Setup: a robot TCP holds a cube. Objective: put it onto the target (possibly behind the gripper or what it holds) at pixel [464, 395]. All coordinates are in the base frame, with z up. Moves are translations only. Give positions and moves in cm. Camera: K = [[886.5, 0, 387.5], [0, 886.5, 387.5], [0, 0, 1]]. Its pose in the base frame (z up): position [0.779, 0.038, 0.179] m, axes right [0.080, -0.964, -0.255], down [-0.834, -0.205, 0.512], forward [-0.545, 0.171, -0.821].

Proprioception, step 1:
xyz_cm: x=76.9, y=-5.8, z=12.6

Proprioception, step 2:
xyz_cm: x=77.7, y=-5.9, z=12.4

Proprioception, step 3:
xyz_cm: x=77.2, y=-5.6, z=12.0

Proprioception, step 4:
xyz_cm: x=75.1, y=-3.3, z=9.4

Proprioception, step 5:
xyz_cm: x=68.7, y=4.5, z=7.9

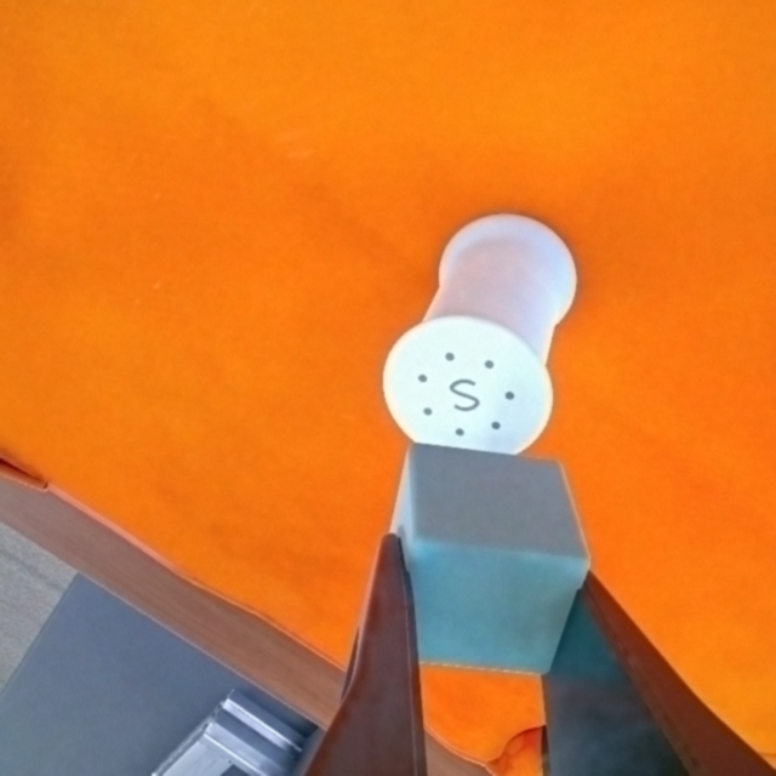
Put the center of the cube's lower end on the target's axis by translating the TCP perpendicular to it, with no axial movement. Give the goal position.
x=69.6, y=5.0, z=7.9
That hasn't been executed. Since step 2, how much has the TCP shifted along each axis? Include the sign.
x=-9.0, y=10.4, z=-4.5
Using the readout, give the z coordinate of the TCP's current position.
7.9 cm
